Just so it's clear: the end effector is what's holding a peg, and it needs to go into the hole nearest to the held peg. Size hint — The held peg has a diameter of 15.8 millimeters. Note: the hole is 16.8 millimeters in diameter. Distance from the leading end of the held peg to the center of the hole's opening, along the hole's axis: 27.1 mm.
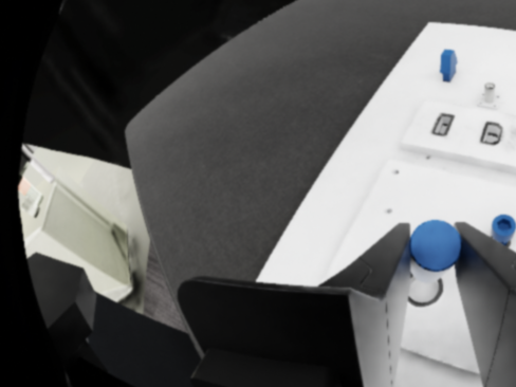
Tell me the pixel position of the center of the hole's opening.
[422, 287]
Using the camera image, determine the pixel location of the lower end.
[427, 265]
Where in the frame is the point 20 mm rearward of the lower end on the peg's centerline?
[430, 259]
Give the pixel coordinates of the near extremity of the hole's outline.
[426, 302]
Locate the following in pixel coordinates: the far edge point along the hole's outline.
[418, 272]
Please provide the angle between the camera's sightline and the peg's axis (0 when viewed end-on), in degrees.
8
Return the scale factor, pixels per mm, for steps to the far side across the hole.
1.8
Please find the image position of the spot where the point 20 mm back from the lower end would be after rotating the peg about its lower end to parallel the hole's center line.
[423, 247]
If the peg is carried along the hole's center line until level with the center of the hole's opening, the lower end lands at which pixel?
[432, 284]
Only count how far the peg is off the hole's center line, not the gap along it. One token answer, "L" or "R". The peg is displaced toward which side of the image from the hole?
R
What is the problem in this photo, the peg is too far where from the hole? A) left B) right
B
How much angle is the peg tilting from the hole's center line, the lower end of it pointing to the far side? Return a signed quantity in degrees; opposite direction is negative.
16
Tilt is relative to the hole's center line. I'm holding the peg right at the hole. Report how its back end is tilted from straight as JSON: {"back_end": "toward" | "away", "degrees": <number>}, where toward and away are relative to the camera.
{"back_end": "toward", "degrees": 16}
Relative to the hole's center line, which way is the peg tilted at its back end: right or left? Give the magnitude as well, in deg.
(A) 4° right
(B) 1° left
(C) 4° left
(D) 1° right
A
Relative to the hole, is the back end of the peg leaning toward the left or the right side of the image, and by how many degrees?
Toward the right side, 4 degrees
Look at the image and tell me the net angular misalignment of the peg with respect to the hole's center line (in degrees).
16
